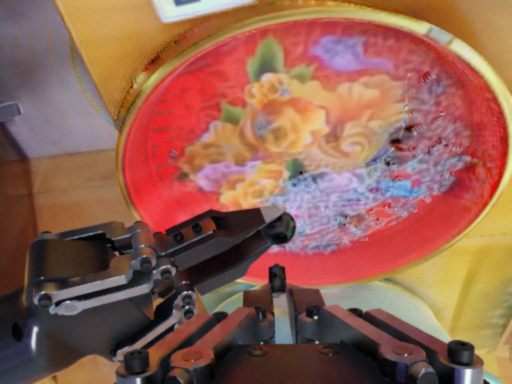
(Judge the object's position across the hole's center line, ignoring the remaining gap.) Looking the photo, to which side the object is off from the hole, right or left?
Left

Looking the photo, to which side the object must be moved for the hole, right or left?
Right

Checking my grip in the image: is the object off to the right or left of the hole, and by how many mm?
Left, 2 mm

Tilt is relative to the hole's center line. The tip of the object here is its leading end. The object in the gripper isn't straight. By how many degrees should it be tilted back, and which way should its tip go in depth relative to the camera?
13°, tip away from the camera
